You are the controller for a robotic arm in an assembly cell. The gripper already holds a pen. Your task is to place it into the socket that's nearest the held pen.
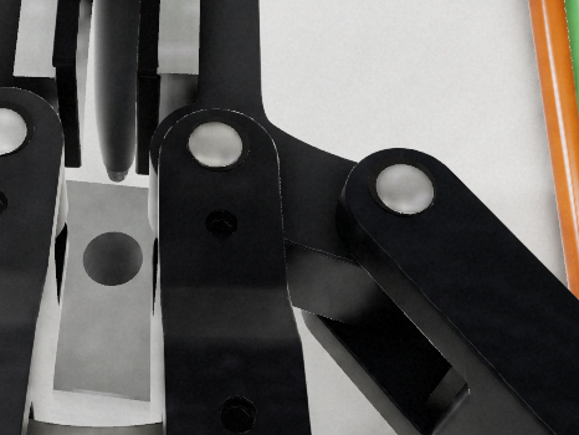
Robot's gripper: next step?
Tilt the pen's tail end 5 degrees left and 5 degrees to the far side, pivoting on its leading end. Shift the pen 3.6 mm left and 5.8 mm to the near side. Then guide it straight in.

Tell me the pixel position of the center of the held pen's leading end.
(117, 175)

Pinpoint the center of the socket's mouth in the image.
(112, 258)

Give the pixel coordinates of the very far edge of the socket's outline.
(108, 232)

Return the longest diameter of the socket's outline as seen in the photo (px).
60 px

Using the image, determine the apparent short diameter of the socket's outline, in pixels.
54 px

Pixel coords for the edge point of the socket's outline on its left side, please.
(82, 263)

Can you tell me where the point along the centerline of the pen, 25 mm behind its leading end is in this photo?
(120, 106)

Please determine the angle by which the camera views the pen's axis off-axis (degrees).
27 degrees

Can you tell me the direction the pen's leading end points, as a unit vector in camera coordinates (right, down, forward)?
[-0.03, 0.45, 0.89]

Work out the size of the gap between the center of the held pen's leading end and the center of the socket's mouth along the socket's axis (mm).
22.0 mm

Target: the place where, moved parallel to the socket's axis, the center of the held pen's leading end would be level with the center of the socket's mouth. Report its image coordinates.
(126, 230)

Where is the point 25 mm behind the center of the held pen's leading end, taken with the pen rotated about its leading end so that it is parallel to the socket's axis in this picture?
(105, 98)

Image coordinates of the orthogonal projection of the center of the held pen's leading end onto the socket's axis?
(102, 204)

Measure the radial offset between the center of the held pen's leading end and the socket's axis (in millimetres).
6.8 mm
